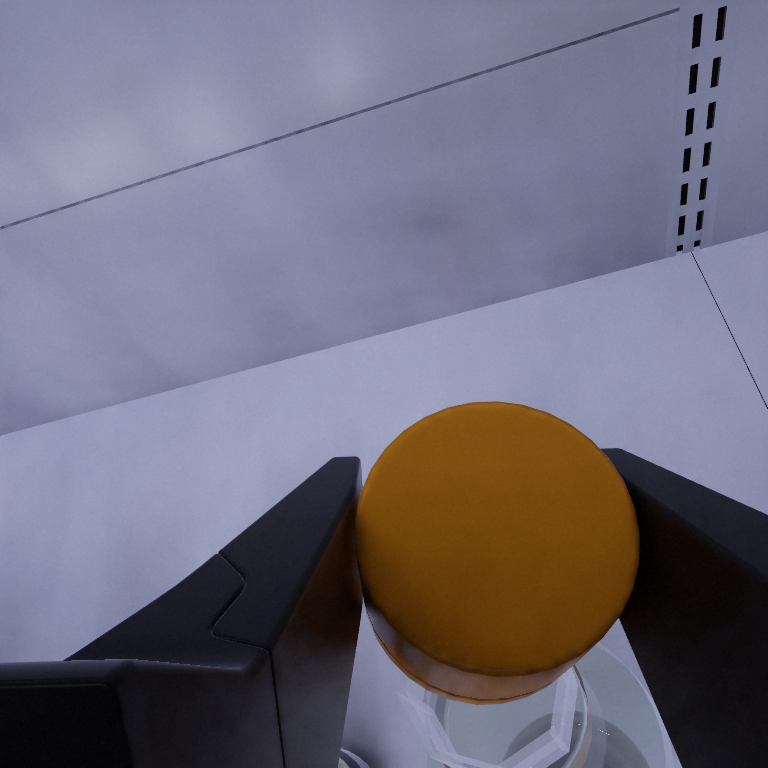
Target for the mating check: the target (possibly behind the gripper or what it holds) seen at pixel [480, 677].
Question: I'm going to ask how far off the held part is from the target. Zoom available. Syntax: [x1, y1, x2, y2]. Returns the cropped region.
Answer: [290, 328, 730, 768]
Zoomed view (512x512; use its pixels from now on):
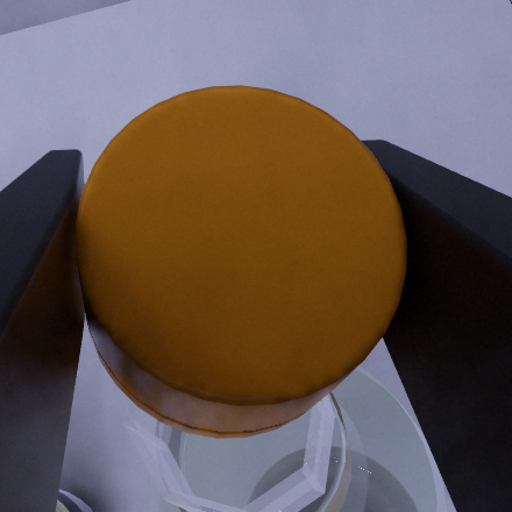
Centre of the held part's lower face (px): [219, 293]
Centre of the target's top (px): [222, 406]
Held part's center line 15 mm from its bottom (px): [230, 260]
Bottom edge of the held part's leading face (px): [228, 441]
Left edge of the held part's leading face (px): [84, 297]
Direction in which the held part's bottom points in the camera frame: [0.03, 0.48, 0.88]
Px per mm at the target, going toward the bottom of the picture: 7.6
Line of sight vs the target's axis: 13.9 deg
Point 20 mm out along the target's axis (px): [194, 373]
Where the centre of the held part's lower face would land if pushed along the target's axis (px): [242, 334]
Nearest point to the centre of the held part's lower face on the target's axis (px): [195, 374]
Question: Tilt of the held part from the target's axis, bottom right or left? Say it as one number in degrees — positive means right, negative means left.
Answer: -14.1
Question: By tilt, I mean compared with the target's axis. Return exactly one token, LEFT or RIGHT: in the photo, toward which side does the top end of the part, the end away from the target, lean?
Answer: RIGHT
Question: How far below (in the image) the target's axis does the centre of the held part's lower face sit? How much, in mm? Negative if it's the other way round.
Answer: -9.6
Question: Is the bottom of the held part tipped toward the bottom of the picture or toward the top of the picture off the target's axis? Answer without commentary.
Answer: Up
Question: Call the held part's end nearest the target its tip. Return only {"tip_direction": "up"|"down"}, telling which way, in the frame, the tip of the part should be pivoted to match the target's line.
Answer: {"tip_direction": "down"}
